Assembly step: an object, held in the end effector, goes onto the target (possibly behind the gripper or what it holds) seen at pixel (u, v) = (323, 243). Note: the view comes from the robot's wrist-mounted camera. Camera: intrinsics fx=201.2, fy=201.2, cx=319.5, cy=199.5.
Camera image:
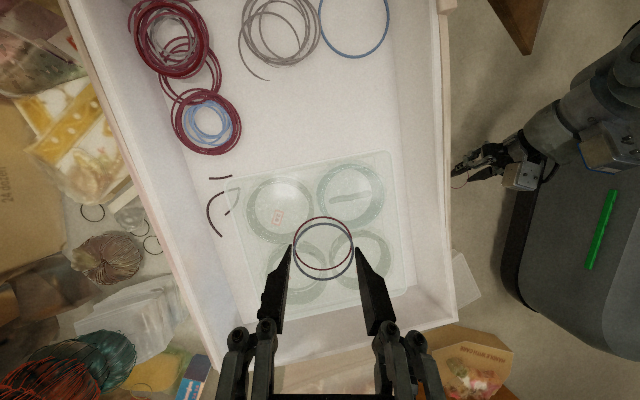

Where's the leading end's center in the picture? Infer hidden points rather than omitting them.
[323, 251]
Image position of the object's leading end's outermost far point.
[329, 279]
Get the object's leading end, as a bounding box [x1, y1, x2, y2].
[293, 222, 353, 279]
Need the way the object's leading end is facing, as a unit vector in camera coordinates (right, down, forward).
[-0.05, -0.15, 0.99]
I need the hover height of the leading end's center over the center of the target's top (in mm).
18 mm
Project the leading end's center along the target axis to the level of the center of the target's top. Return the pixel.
[321, 242]
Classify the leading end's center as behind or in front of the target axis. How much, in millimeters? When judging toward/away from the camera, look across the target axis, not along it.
In front, 1 mm
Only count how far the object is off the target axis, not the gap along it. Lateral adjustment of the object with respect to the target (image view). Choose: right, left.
Right
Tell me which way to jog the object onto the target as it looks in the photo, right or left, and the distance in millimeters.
Right, 1 millimeter
